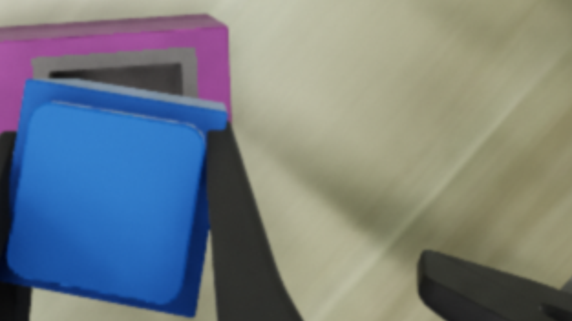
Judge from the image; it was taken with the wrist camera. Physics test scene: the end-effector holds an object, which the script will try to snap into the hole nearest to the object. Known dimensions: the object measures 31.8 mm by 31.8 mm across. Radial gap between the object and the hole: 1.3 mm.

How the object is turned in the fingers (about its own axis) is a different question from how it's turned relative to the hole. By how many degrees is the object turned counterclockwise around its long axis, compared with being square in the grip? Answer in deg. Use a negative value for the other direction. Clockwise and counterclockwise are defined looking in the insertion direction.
-11
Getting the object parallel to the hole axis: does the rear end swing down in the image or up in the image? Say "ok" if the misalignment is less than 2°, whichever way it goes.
down
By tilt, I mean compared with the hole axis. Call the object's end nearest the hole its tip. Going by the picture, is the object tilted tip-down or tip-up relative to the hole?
tip-down
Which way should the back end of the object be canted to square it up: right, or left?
It should be canted right.
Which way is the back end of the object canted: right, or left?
It's canted left.
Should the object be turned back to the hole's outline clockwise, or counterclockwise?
counterclockwise
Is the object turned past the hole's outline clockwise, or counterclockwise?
clockwise
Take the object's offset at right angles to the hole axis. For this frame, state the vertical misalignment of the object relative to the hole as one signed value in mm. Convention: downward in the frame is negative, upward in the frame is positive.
+3 mm
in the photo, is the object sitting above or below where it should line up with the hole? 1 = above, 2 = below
1
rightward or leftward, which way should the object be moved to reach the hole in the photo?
leftward
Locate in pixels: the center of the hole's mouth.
[119, 131]
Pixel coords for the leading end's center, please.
[136, 166]
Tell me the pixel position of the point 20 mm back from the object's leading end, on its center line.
[124, 180]
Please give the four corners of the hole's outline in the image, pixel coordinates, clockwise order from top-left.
[48, 71], [181, 62], [187, 188], [58, 199]
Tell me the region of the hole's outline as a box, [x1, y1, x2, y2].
[48, 62, 187, 199]
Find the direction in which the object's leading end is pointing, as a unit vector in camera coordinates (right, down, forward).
[0.09, 0.02, 1.00]
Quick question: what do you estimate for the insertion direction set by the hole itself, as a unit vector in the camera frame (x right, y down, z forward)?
[-0.09, -0.16, 0.98]
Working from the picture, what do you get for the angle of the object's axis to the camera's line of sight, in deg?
9
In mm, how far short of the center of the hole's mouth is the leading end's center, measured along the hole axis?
40 mm
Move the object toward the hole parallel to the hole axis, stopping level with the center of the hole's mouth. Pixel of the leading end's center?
[126, 119]
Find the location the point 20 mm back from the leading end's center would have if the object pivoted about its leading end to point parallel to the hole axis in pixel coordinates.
[144, 200]
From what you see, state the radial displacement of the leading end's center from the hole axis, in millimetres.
4
